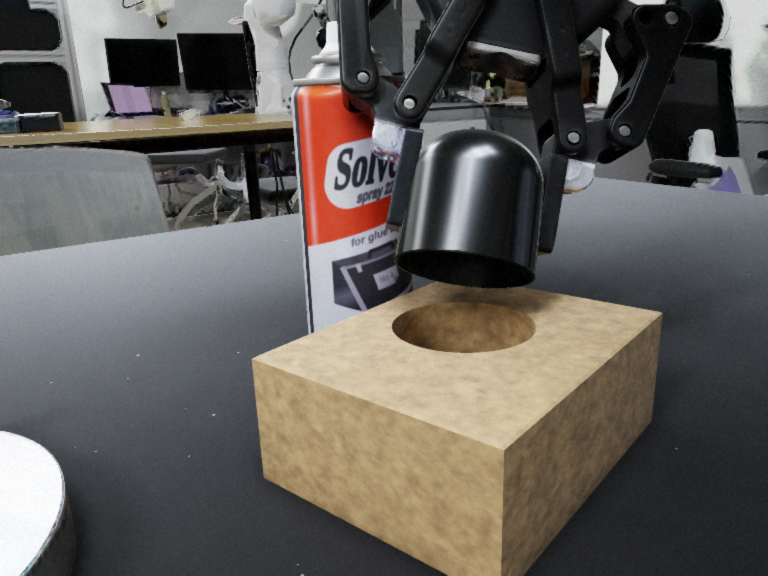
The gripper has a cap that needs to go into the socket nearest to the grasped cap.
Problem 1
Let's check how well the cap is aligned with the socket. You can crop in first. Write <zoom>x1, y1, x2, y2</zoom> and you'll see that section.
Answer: <zoom>280, 100, 590, 410</zoom>
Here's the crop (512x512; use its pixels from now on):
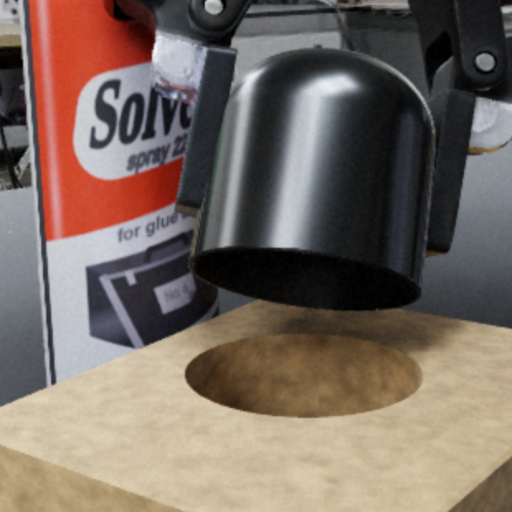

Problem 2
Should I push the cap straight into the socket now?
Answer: Not yet. Tilt the cap's rear end 7° left and 29° towards the camera, pivoting on its leading end. Then guide it straight in.
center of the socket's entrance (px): (302,371)
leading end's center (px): (302,282)
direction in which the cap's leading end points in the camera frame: [-0.16, 0.97, -0.19]
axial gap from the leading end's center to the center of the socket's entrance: 22 mm
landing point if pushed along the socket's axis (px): (302,372)
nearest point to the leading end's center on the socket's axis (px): (302,282)
